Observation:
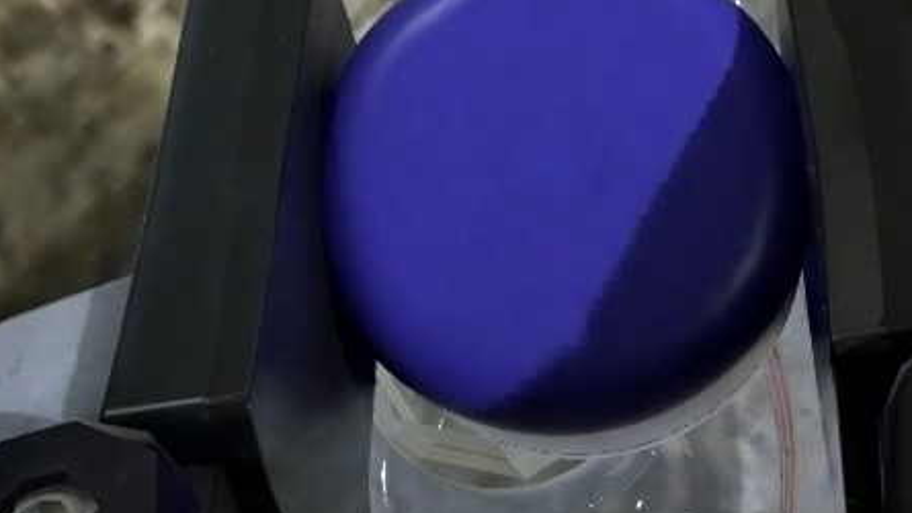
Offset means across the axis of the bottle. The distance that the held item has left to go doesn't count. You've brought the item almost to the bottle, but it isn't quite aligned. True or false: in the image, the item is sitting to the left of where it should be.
False
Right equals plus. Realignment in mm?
-8.5 mm
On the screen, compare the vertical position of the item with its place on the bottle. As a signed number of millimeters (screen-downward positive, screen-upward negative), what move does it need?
+1.1 mm
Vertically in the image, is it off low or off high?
High
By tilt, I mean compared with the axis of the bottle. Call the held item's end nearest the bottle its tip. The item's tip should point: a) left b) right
a
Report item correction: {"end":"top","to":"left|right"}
{"end":"top","to":"right"}
